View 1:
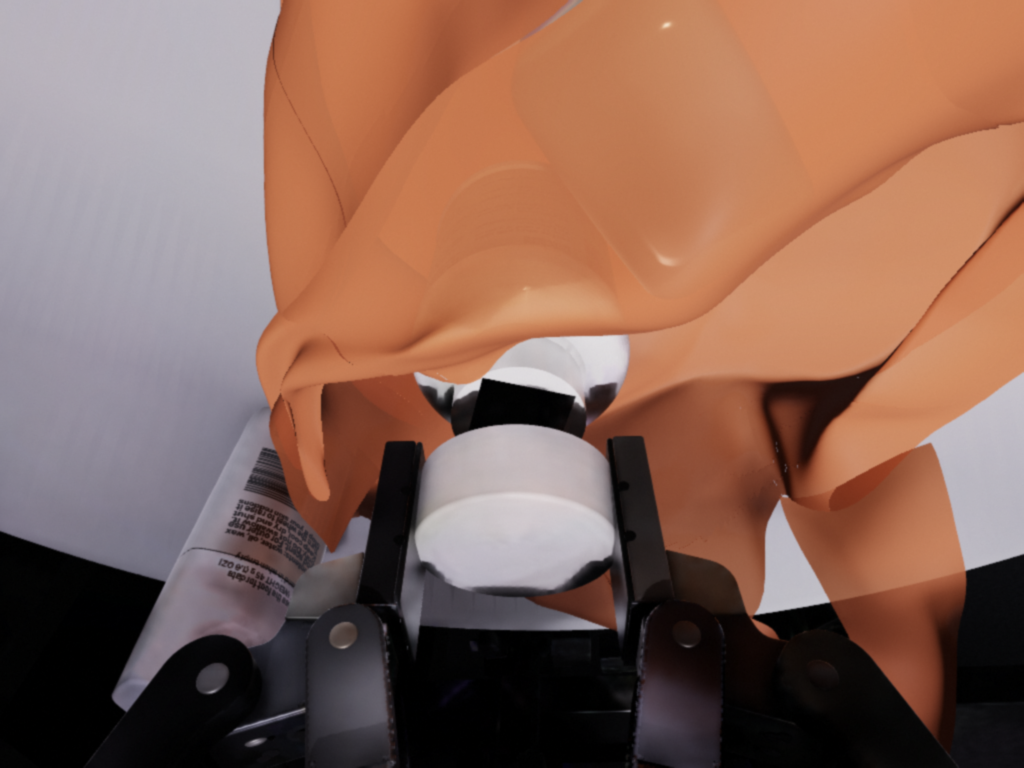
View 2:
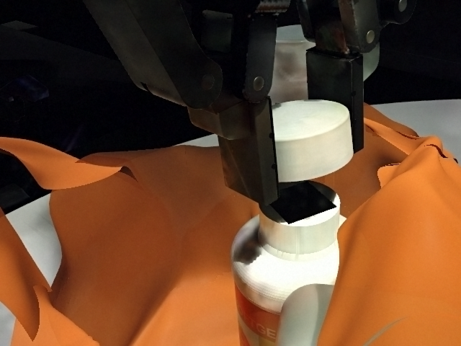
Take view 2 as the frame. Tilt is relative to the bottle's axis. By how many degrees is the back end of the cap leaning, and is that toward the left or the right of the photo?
7°, toward the left.
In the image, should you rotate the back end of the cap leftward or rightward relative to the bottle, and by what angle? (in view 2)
Rightward, 7°
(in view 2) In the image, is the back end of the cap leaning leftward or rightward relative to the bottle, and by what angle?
Leftward, 7°
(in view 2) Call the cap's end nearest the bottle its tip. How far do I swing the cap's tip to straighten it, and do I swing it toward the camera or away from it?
7°, away from the camera
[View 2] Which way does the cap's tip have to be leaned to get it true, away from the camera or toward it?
Away
